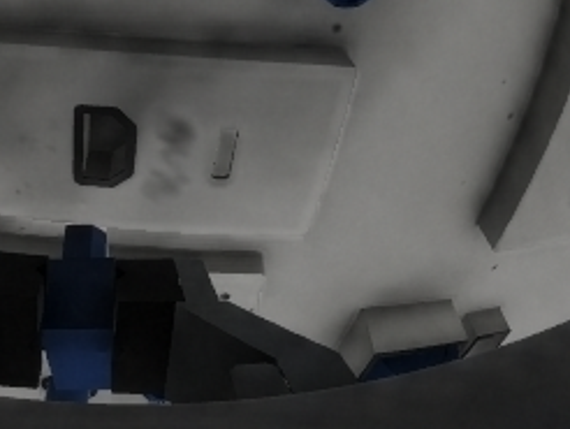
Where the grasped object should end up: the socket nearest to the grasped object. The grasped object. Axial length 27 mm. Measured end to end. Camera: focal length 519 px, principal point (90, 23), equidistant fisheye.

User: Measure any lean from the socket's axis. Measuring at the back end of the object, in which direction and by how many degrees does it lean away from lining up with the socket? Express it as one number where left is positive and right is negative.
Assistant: -4.8°

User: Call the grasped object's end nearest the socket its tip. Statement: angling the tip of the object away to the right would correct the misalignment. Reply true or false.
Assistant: true

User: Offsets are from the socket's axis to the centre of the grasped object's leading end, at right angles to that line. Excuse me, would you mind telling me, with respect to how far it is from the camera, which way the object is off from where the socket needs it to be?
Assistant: Too far from the camera

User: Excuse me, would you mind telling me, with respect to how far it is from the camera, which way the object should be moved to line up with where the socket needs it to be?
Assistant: Nearer the camera
